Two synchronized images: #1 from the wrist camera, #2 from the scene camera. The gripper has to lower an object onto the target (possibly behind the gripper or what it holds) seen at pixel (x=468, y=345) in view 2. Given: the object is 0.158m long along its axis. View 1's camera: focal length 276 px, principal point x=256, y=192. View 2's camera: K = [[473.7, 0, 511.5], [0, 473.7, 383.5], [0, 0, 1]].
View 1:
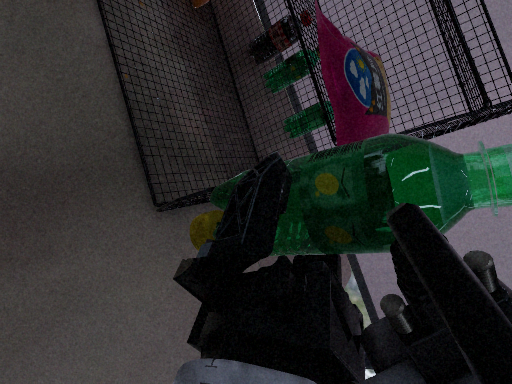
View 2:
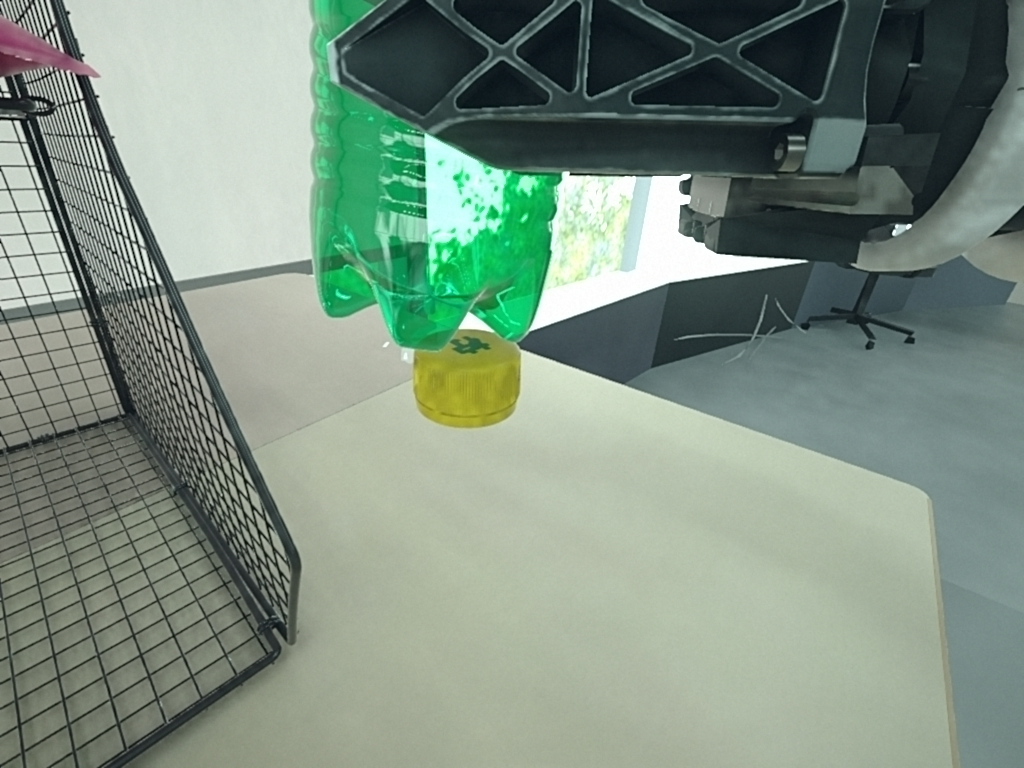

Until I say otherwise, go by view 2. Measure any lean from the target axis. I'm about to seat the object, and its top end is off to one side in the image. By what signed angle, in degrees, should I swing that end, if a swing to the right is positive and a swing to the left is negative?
-6.3°
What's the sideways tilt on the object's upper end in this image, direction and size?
Right, 6.3°
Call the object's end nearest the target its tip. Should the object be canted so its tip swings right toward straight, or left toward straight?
Right
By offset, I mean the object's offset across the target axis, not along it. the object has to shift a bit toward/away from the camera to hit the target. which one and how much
toward, 2 mm
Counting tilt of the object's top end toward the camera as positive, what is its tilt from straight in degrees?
-3.1°
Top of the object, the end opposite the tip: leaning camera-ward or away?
Away
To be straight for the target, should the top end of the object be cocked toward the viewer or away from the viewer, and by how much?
Toward the viewer, 3.1°
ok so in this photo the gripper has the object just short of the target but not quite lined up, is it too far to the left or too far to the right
too far to the left
